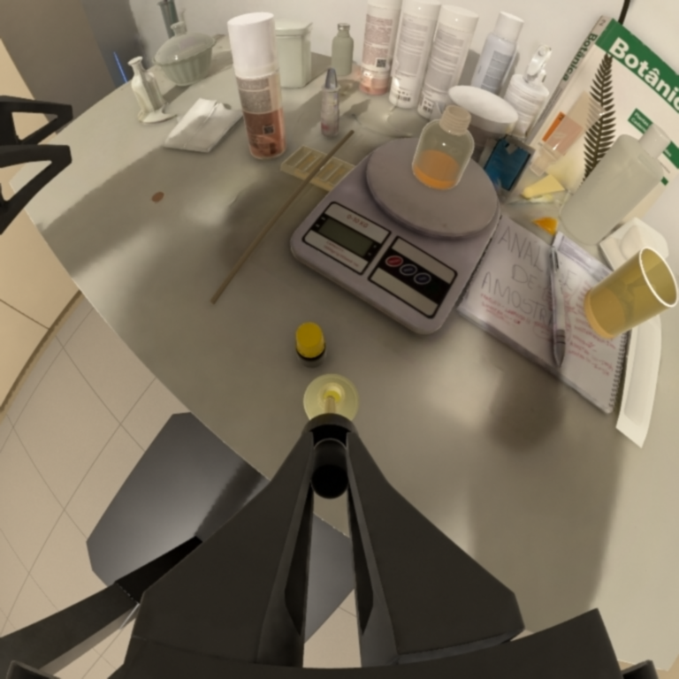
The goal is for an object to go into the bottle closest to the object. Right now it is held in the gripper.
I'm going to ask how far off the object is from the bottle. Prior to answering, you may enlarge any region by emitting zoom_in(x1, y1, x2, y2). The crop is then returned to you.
zoom_in(280, 350, 380, 450)
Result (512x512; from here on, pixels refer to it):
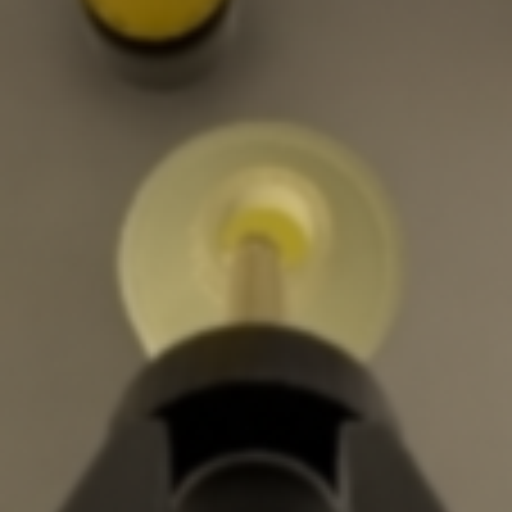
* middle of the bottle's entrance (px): (267, 228)
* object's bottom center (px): (255, 249)
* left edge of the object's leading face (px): (230, 249)
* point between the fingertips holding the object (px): (255, 490)
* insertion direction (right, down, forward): [-0.04, 0.32, 0.95]
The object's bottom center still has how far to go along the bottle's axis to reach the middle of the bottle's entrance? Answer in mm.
Hard to tell from nearly end-on: probably 10 to 32 mm. A look from the side would settle it.
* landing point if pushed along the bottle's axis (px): (253, 273)
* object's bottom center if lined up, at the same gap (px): (270, 200)
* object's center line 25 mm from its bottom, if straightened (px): (259, 211)
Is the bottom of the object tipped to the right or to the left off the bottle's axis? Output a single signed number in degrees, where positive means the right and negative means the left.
1
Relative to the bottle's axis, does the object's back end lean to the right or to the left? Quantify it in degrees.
1 deg left
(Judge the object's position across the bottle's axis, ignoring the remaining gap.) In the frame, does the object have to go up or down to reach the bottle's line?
It has to go up in the frame.
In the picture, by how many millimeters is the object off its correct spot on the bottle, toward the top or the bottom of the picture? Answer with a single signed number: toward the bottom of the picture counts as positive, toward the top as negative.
+6 mm
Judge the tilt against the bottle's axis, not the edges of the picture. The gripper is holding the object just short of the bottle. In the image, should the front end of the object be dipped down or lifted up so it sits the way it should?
down
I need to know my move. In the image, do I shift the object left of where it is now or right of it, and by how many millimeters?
Right of it, 2 mm
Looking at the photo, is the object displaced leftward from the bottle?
Yes
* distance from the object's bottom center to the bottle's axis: 6 mm
